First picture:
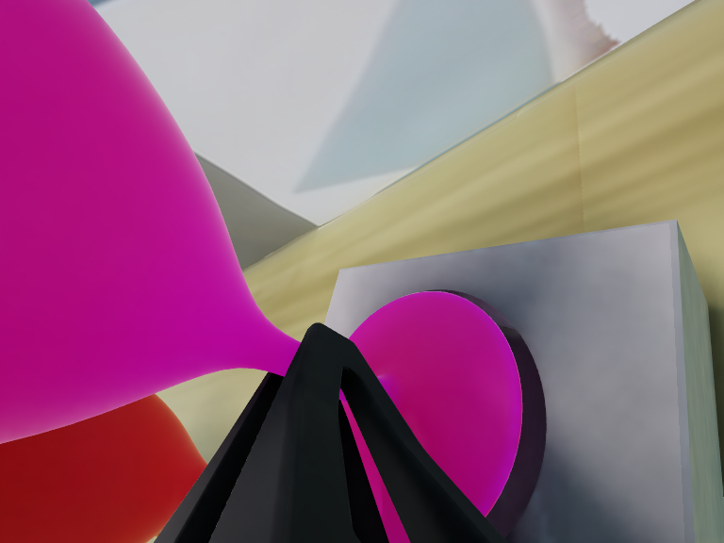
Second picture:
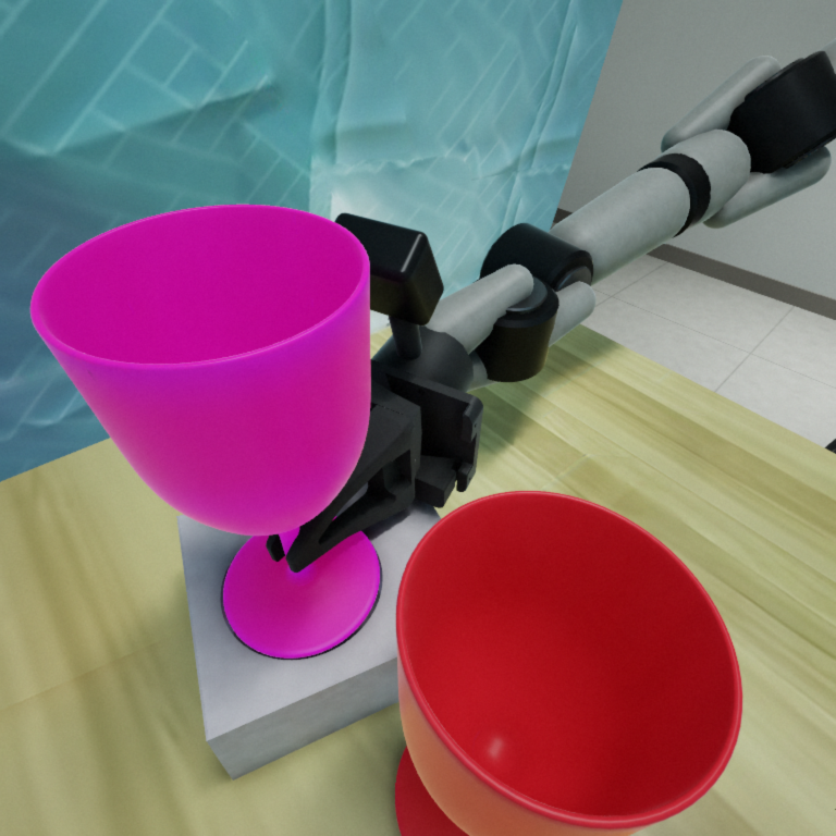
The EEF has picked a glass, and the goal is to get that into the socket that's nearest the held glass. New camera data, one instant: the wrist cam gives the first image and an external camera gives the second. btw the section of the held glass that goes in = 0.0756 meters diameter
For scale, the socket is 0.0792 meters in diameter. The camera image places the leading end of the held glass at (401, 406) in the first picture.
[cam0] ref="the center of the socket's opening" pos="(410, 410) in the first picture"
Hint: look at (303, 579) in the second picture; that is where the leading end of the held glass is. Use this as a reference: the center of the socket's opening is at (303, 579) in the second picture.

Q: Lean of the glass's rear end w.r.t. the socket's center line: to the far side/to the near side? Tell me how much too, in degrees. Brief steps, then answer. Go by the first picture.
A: Leading end at (401, 406)
50 mm back along its center line: (263, 347)
If it were straight, that would be at (264, 359)
The difference has a component of 5.9 px to the far side
At about 2.27 px/mm, that's 5.9 / 2.27 = 2.6 mm
Its rear end leans asin(2.6 / 50) = 3° that way, so its leading end points to the near side
Final answer: far side, 3°
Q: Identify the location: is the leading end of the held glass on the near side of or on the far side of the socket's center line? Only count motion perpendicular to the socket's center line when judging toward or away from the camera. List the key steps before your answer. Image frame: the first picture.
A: The first picture: leading end at (401, 406), socket at (410, 410)
The second picture: leading end at (303, 579), socket at (303, 579)
Let g be the gap along the axis, d the offset away from the first picture's camera, and s the offset downward in the first picture
s ≈ 0.0 mm
In the first picture it looks 3.0 mm out along the axis: 0.61 g + 0.79 d = 3.0
In the second picture it looks 0.1 mm out along the axis: 0.53 g - 0.85 d = 0.1
Solving: g = 2.8 mm, d = 1.6 mm
Final answer: far side
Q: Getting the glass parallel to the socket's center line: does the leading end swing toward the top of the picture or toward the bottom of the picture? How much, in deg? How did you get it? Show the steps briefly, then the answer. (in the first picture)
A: Leading end at (401, 406)
50 mm back along its center line: (263, 347)
If it were straight, that would be at (264, 359)
The difference has a component of 11.5 px toward the top of the picture
At about 4.58 px/mm, that's 11.5 / 4.58 = 2.5 mm
Its rear end leans asin(2.5 / 50) = 3° that way, so its leading end points toward the bottom of the picture
Final answer: up, 3°
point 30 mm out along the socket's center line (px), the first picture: (341, 386)
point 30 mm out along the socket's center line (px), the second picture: (297, 544)
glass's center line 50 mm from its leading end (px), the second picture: (287, 522)
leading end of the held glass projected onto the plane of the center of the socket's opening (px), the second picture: (304, 582)
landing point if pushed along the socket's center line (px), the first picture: (406, 408)
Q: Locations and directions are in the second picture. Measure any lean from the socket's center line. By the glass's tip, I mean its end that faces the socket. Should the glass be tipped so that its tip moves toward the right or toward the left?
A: Its tip should move toward the left.
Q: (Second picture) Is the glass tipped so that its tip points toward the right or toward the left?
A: Its tip points toward the right.
